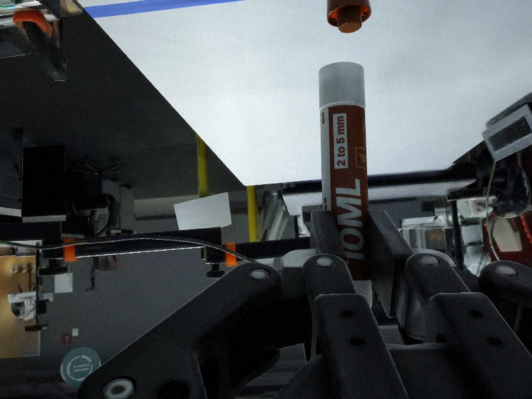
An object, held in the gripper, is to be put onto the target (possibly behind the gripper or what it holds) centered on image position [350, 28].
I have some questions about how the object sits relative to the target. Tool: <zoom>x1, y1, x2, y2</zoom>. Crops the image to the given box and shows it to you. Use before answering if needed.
<zoom>210, 0, 460, 250</zoom>
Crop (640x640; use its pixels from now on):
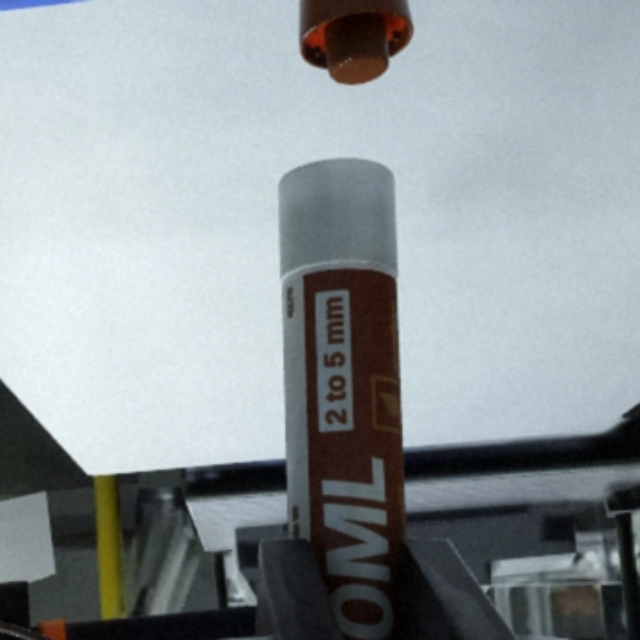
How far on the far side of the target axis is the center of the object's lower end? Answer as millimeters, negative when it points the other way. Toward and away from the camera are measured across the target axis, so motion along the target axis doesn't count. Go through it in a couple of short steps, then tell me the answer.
Leading end at (335, 181), target at (359, 72)
Gap along the axis ≈ 23.7 mm
Pushed straight on, it lands at (321, 38)
Its miss has a component of 39.4 px nearer to the camera
Scale that way ≈ 3.09 px/mm
Offset = 39.4 / 3.09 = 12.8 mm
So: -12.8
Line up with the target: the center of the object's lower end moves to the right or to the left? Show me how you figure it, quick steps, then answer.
Leading end at (335, 181), target at (359, 72)
Gap along the axis ≈ 23.7 mm
Pushed straight on, it lands at (321, 38)
Its miss has a component of 34.4 px to the left
Scale that way ≈ 6.31 px/mm
Offset = 34.4 / 6.31 = 5.5 mm
So: right
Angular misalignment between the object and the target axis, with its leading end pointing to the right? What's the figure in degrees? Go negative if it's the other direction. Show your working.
Leading end at (335, 181)
50 mm back along its center line: (345, 502)
If it were straight, that would be at (367, 500)
The difference has a component of 22.3 px to the left
At about 6.83 px/mm, that's 22.3 / 6.83 = 3.3 mm
Its rear end leans asin(3.3 / 50) = 4° that way, so its leading end points to the right
So: 4
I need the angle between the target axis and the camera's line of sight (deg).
63
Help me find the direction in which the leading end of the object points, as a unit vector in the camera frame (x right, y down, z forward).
[-0.01, -0.99, 0.13]
